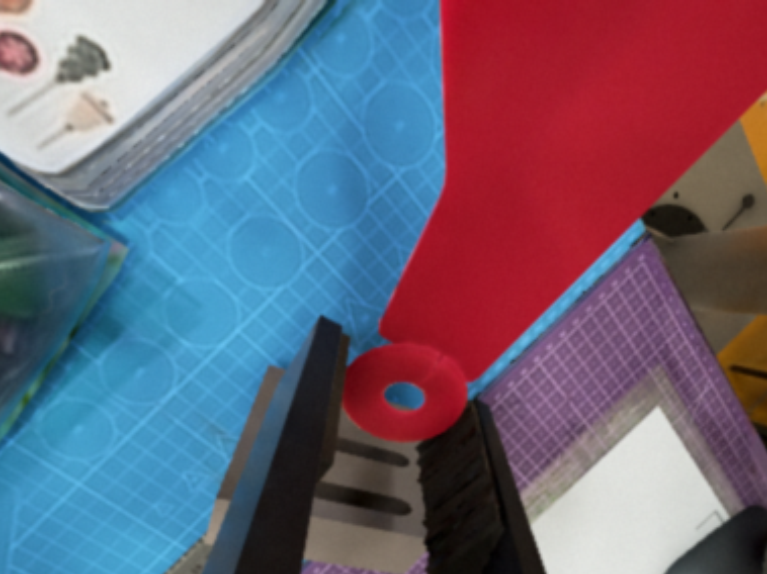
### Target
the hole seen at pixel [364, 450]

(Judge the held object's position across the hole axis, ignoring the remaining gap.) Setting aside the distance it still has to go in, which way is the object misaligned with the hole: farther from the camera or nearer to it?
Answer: Nearer
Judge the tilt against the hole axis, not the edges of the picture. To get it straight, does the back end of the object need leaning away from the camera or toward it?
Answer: Toward the camera
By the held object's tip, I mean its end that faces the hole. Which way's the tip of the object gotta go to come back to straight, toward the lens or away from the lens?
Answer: Away
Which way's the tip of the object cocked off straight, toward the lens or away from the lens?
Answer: Toward
